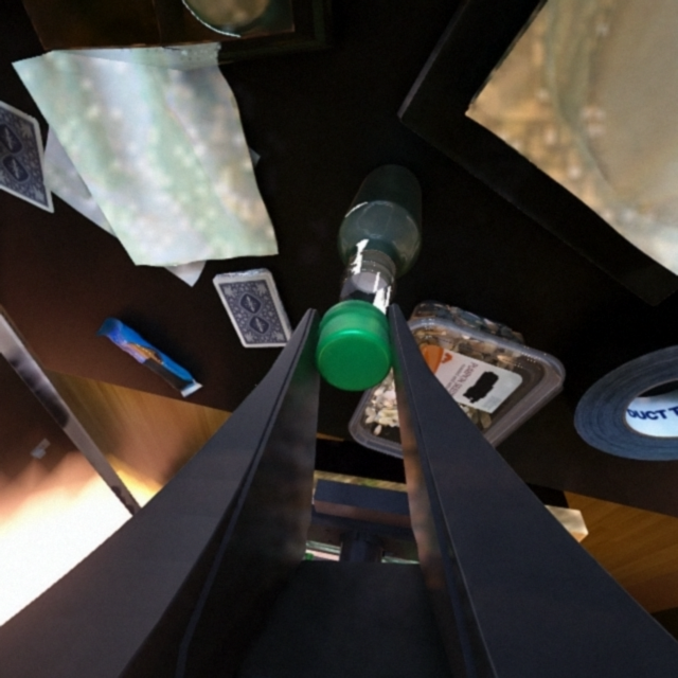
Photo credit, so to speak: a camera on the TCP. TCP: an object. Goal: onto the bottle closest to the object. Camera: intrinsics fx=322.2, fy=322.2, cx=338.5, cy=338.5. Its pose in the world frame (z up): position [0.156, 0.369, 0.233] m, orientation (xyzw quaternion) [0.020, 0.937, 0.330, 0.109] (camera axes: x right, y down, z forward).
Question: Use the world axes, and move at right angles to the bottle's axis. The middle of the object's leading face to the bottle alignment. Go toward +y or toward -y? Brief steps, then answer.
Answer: Move to the right ≈ 0.7 mm, along [-0.96, 0.27, 0.00]
Move further from the camera ≈ 2.2 mm, along [0.27, 0.96, 0.00]
y: 0.7 × 0.27 + 2.2 × 0.96 = 2.3 mm
Final answer: +y

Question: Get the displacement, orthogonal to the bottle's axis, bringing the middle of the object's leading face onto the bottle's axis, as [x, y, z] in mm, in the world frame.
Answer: [-0.1, 2.3, 0.0]

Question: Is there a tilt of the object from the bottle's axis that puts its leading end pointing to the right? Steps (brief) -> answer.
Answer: Leading end at (354, 330)
10 mm back along its center line: (354, 346)
If it were straight, that would be at (350, 348)
The difference has a component of 3.2 px to the right
At about 2.93 px/mm, that's 3.2 / 2.93 = 1.1 mm
Its tail end leans asin(1.1 / 10) = 6° that way, so its leading end points to the left
Final answer: No

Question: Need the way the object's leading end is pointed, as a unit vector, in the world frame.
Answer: [0.14, 0.08, -0.99]

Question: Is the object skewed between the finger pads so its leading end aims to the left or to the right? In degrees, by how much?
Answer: 0°

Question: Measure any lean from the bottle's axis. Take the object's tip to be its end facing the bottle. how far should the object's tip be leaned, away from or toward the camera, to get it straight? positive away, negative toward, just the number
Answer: -7°

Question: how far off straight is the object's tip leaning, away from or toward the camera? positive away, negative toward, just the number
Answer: +7°

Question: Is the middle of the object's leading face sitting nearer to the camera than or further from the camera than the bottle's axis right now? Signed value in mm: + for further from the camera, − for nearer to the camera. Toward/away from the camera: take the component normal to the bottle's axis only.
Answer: -2.2

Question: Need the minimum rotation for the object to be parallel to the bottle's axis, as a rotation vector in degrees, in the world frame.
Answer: [-5, 8, 0]

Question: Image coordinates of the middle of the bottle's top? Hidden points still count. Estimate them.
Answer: (362, 309)

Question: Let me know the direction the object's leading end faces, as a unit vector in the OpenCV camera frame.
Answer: [0.07, -0.56, 0.83]

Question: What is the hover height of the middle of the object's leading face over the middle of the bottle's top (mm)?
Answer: 17.8 mm

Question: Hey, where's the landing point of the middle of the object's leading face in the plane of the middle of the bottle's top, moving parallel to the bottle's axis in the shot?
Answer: (361, 304)
